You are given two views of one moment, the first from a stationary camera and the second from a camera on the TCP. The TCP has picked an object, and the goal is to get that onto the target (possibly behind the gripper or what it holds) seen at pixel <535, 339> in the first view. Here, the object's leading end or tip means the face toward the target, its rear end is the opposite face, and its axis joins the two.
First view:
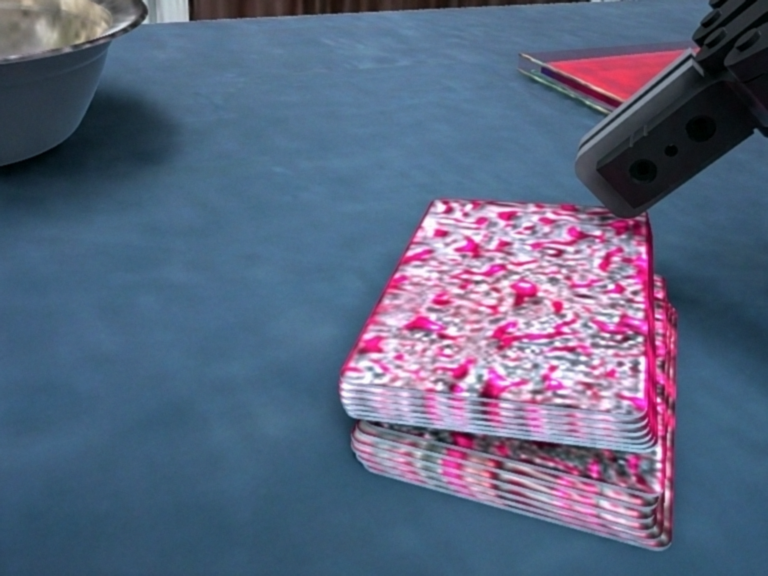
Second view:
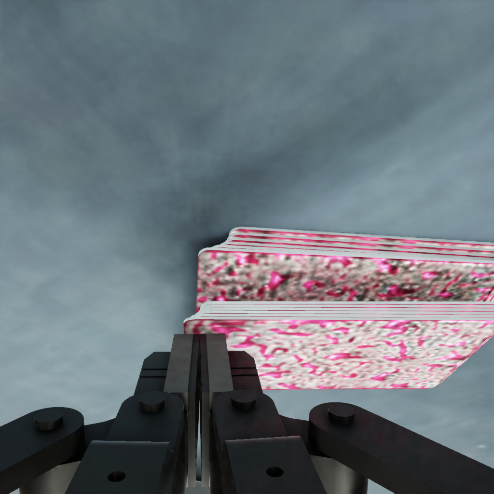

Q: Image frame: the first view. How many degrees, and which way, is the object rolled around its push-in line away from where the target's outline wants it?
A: 2° counterclockwise.
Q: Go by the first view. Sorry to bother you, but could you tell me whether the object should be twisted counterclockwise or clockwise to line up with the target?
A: Clockwise
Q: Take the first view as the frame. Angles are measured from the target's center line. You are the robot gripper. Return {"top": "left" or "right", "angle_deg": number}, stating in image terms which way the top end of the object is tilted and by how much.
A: {"top": "left", "angle_deg": 7}
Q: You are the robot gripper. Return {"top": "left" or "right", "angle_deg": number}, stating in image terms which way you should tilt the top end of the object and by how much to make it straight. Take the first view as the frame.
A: {"top": "right", "angle_deg": 7}
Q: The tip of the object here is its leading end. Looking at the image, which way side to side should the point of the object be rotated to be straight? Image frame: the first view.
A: Left
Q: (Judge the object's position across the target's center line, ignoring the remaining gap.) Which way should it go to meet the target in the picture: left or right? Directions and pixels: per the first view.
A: Right
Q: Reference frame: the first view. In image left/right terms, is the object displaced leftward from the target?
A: Yes
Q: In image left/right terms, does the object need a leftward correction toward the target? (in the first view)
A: No
